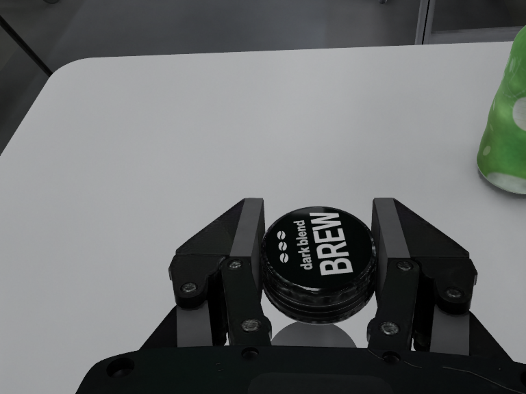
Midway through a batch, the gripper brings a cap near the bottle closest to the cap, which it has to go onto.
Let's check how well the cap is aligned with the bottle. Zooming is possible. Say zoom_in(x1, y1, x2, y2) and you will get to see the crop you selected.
zoom_in(220, 174, 440, 394)
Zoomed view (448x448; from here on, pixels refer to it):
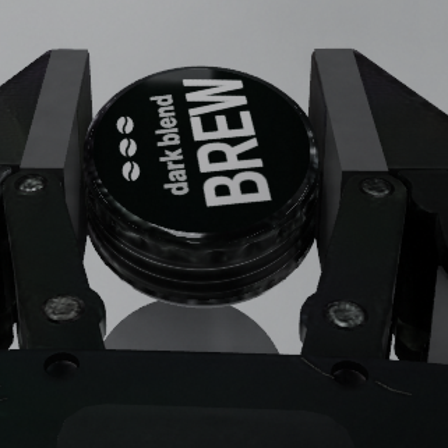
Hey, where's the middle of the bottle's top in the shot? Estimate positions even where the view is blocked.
(188, 384)
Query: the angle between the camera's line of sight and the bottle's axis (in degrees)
24.5
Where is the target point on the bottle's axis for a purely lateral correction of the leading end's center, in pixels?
(183, 320)
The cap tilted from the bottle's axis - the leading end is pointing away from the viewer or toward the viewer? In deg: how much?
3.9 degrees toward
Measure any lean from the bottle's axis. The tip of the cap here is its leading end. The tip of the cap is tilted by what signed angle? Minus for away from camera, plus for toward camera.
+3.9°
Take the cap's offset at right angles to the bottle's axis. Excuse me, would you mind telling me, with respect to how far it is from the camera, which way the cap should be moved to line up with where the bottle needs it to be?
Nearer the camera
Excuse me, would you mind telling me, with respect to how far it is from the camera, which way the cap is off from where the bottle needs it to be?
Too far from the camera
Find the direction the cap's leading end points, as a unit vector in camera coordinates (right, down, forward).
[0.08, 0.72, 0.69]
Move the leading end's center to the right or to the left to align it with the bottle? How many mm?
3.5 mm left
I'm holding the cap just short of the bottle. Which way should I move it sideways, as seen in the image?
Left.
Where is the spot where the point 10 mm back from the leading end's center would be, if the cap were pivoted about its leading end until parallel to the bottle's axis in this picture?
(199, 179)
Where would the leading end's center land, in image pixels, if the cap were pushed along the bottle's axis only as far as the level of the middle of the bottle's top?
(202, 282)
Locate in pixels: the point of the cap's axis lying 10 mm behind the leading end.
(200, 176)
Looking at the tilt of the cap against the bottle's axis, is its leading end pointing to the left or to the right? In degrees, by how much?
1.1 degrees left
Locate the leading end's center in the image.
(200, 214)
